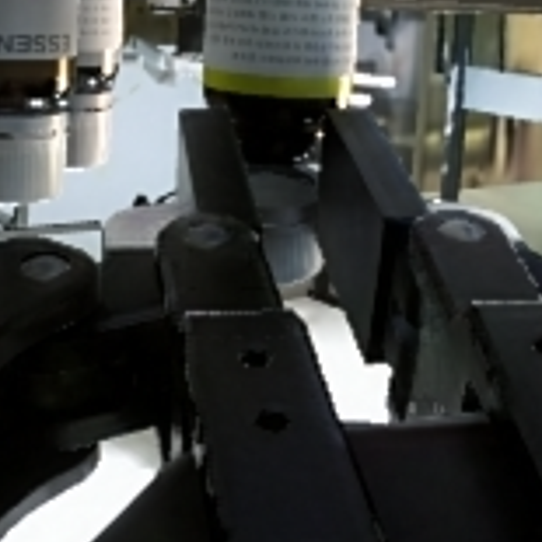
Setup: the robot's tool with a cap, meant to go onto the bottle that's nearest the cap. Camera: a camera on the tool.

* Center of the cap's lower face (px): (264, 180)
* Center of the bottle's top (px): (272, 156)
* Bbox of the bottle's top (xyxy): [222, 147, 322, 166]
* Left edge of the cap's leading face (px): (197, 176)
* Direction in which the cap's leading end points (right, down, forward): [0.01, -0.93, -0.38]
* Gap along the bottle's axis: 4 mm
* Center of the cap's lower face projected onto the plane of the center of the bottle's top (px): (265, 157)
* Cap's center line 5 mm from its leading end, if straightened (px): (262, 211)

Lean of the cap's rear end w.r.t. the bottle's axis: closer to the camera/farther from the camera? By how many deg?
11° farther

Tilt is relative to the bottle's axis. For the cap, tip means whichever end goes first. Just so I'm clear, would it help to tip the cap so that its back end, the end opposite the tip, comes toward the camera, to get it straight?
Yes

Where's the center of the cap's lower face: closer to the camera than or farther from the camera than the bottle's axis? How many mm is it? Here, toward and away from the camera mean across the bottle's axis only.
Can't tell exactly from this view: probably between 10 mm closer and 5 mm farther. I'd look again from closer, or from another side.
